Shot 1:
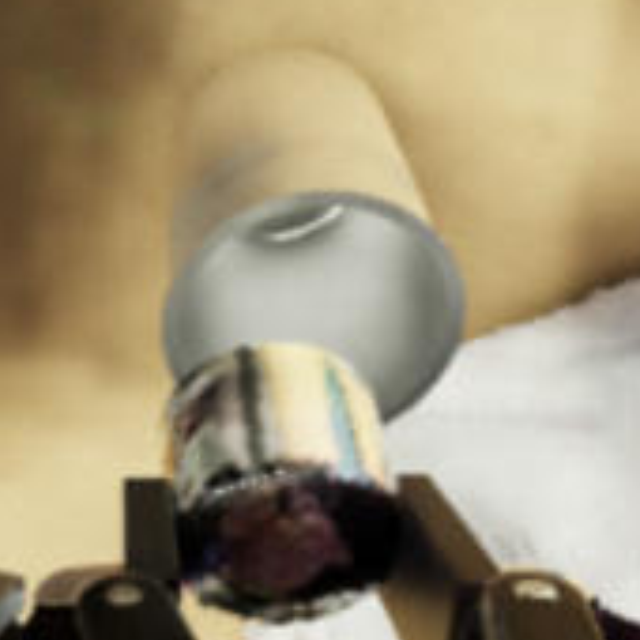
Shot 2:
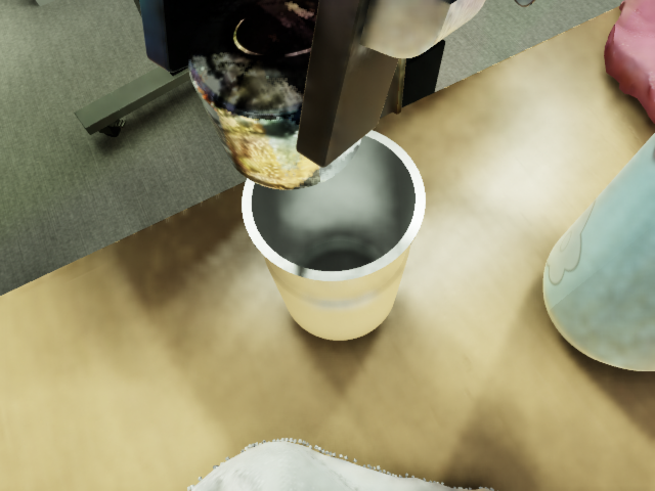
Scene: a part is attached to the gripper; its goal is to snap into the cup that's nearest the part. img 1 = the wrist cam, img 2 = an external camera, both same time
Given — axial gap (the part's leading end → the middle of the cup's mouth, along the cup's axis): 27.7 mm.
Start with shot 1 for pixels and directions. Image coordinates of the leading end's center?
(266, 426)
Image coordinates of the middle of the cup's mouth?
(310, 329)
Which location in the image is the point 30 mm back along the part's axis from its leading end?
(285, 555)
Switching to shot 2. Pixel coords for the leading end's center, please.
(292, 128)
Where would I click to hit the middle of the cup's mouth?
(332, 196)
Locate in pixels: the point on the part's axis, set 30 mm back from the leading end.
(273, 39)
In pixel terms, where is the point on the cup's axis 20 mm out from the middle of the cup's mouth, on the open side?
(329, 158)
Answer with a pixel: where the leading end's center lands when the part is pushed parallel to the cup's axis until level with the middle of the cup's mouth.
(303, 185)
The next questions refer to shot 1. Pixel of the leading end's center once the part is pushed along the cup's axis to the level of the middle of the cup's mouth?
(256, 339)
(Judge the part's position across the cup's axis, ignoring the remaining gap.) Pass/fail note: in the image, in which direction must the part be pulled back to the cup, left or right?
Right
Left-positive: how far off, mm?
10.5 mm
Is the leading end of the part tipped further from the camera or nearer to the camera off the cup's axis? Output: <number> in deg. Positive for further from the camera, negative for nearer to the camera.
-3
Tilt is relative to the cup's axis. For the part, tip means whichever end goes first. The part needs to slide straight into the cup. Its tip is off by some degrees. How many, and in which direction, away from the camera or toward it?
3 degrees, toward the camera.
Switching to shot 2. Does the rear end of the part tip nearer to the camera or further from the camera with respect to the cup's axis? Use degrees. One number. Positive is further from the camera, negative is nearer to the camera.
-4
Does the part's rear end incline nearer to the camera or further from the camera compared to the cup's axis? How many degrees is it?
Nearer, 4°
